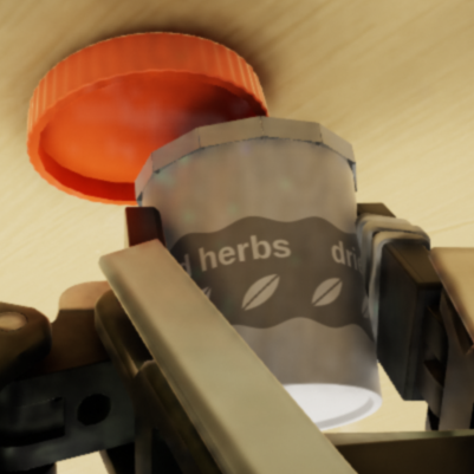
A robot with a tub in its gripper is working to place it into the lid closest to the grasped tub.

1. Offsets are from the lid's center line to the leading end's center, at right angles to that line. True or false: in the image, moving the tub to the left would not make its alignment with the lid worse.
True
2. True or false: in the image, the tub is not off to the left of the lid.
True
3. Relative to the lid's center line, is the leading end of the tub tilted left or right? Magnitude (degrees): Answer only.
1 deg right
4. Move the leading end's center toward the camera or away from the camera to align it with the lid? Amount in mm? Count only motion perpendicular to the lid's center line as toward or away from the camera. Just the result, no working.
4.4 mm toward
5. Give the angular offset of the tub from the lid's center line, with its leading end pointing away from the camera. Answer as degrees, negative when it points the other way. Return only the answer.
-1
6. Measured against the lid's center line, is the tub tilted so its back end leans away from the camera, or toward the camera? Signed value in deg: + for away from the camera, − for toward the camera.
1
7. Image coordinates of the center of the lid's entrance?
(148, 145)
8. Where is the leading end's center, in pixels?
(243, 177)
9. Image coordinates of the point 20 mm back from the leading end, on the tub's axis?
(256, 264)
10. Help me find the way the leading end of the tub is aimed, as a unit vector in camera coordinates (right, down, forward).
[-0.04, -0.86, 0.50]
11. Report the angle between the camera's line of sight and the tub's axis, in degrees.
61
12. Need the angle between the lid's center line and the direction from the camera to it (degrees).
57
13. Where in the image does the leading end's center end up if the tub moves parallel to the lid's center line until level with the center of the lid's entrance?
(238, 144)
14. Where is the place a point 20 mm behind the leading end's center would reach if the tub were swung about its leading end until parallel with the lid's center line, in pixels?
(258, 263)
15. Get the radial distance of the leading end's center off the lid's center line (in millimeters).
19.2
